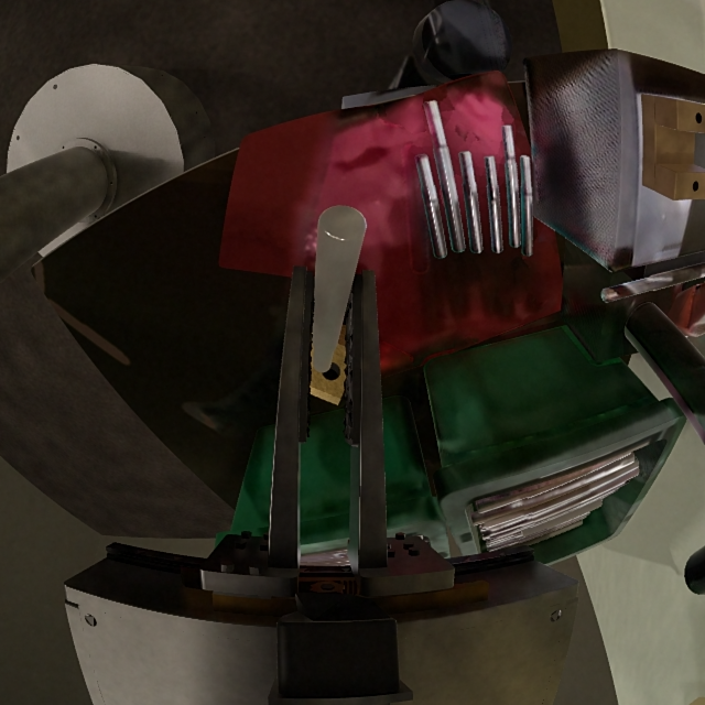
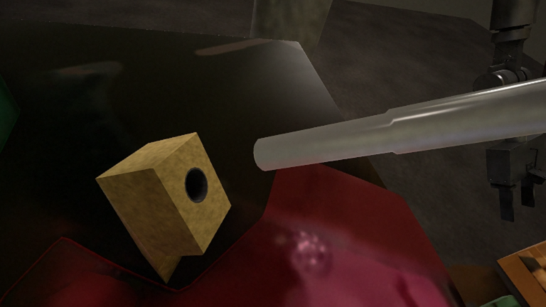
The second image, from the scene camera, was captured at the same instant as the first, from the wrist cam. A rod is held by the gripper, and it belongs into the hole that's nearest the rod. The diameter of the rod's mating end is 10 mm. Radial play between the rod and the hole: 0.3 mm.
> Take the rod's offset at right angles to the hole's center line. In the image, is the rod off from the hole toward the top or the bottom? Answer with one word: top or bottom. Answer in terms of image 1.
bottom
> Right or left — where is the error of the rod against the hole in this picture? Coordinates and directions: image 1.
Left
